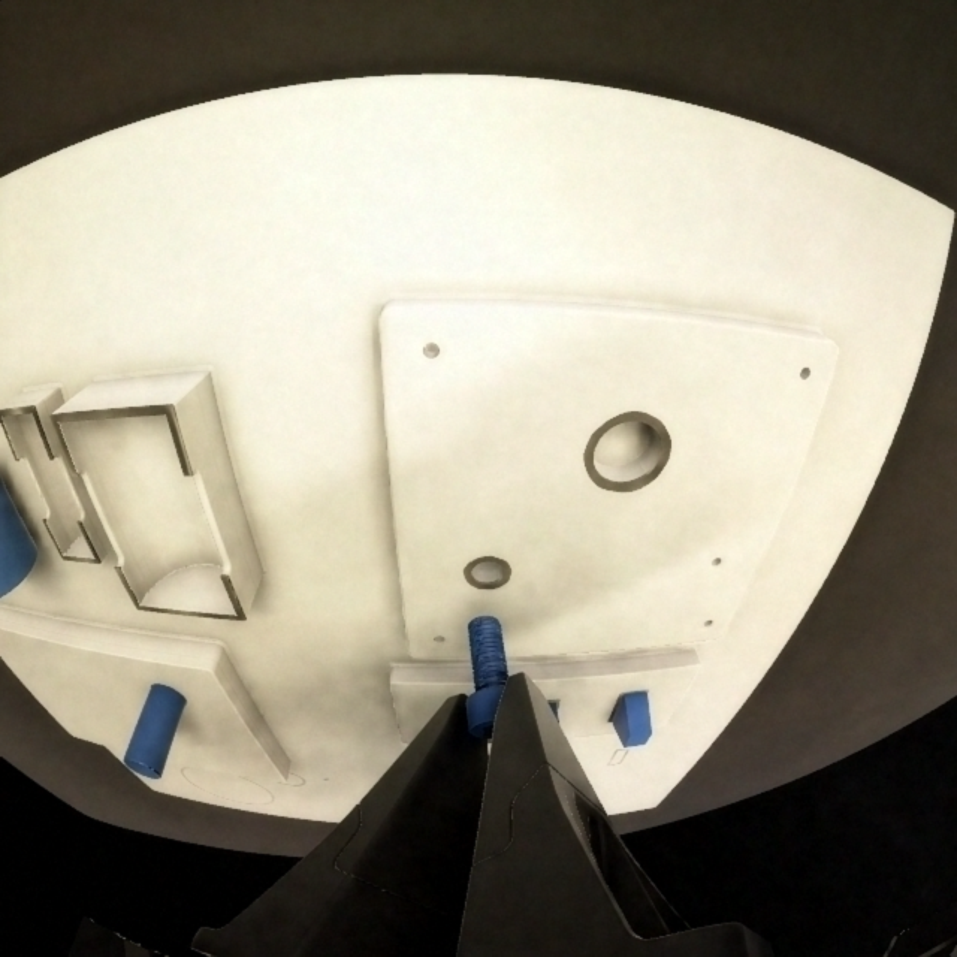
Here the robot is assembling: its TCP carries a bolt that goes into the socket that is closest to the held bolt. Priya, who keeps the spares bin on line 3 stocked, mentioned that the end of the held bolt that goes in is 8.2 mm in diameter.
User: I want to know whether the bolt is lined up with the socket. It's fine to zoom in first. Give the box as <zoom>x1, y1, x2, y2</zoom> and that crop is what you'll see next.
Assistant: <zoom>380, 550, 620, 790</zoom>
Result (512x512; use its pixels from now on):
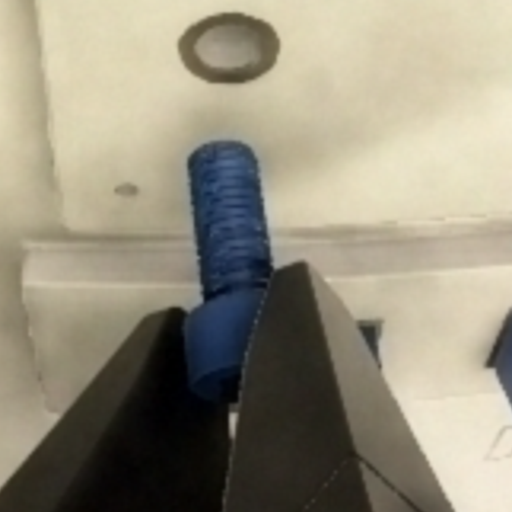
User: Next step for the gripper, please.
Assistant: Tilt the bolt's back end 3 degrees left and 7 degrees to the near side, pivoting on its leading end. Shift the bolt 2.0 mm right and 2.5 mm to the near side. Then slide it straight in.
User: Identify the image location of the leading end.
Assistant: [221, 159]
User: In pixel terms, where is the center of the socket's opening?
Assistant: [229, 49]
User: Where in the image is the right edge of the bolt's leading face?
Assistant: [257, 155]
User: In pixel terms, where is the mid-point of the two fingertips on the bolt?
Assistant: [253, 300]
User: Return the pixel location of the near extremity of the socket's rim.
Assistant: [227, 24]
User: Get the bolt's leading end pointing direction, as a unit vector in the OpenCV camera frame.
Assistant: [-0.10, -0.65, 0.75]
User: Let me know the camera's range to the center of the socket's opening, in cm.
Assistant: 13.4 cm
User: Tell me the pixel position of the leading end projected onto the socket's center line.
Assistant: [237, 144]
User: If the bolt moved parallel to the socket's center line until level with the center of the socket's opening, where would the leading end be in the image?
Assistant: [215, 64]
